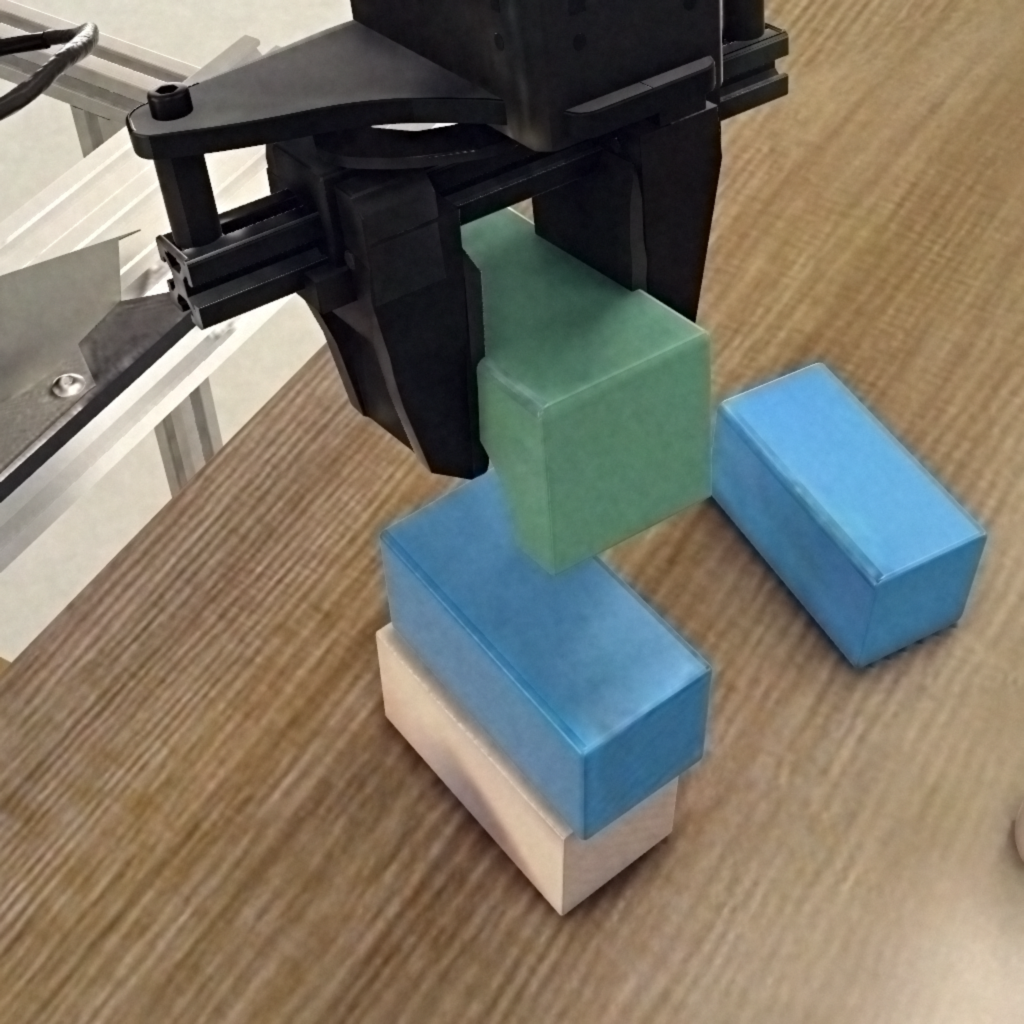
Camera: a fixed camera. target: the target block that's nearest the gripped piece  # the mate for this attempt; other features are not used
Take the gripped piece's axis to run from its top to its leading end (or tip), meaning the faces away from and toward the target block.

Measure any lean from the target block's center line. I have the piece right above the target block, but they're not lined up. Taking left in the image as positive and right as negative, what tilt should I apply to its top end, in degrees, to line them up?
-5°
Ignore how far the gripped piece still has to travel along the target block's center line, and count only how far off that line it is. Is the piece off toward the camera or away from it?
away
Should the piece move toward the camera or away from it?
toward
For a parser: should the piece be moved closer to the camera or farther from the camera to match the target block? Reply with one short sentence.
It should be moved closer to the camera.
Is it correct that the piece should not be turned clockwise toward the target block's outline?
Yes
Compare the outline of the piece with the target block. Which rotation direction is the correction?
Counterclockwise
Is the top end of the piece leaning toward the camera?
No
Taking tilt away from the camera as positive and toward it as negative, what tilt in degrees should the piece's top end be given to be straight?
-10°
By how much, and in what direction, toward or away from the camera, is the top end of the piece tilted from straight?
10° away from the camera
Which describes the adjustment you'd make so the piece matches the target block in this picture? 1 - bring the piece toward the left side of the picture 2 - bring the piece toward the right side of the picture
2
